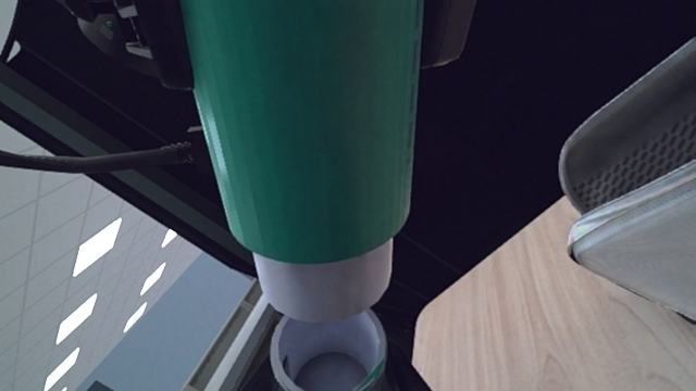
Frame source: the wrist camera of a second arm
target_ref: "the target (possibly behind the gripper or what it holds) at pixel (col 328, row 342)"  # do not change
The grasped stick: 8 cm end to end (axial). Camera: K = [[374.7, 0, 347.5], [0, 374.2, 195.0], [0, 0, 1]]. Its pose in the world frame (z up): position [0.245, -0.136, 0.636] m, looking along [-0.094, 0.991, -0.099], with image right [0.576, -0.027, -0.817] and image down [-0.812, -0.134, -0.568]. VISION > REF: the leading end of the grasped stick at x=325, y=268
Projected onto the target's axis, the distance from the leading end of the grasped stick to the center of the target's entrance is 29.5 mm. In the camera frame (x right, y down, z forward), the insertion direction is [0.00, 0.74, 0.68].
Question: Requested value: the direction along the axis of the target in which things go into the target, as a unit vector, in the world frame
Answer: [-0.66, 0.57, -0.48]
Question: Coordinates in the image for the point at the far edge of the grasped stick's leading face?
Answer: x=323, y=228
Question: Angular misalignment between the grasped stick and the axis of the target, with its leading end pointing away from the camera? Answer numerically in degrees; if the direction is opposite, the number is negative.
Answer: -9.0
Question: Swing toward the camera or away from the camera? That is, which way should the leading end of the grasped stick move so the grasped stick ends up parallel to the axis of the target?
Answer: Away
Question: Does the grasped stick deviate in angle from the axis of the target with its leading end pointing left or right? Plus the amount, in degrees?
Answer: Right, 1.1 degrees
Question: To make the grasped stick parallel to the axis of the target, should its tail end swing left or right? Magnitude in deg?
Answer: Right, 1.1 degrees
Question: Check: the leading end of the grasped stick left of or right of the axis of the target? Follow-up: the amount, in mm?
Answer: Right, 0.3 mm
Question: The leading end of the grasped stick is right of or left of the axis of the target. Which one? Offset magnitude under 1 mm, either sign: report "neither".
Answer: neither
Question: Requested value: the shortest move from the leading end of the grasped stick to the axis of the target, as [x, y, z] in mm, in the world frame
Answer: [1.0, 2.3, 1.4]
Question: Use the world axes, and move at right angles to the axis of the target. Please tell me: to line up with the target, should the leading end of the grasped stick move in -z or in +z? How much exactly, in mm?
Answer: +z, 1.4 mm
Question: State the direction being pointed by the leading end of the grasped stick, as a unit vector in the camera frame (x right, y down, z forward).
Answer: [0.03, 0.83, 0.55]
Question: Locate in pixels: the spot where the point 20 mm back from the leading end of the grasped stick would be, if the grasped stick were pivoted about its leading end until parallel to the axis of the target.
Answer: x=319, y=165
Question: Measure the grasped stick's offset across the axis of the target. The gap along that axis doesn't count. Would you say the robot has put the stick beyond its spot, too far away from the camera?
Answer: No
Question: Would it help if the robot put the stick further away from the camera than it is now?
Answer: Yes
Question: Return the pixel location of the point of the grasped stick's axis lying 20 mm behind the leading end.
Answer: x=314, y=152
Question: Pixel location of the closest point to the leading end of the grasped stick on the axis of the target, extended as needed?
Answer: x=322, y=254
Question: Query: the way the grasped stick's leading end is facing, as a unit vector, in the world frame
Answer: [-0.71, 0.44, -0.55]
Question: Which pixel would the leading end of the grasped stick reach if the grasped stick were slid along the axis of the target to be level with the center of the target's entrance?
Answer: x=331, y=355
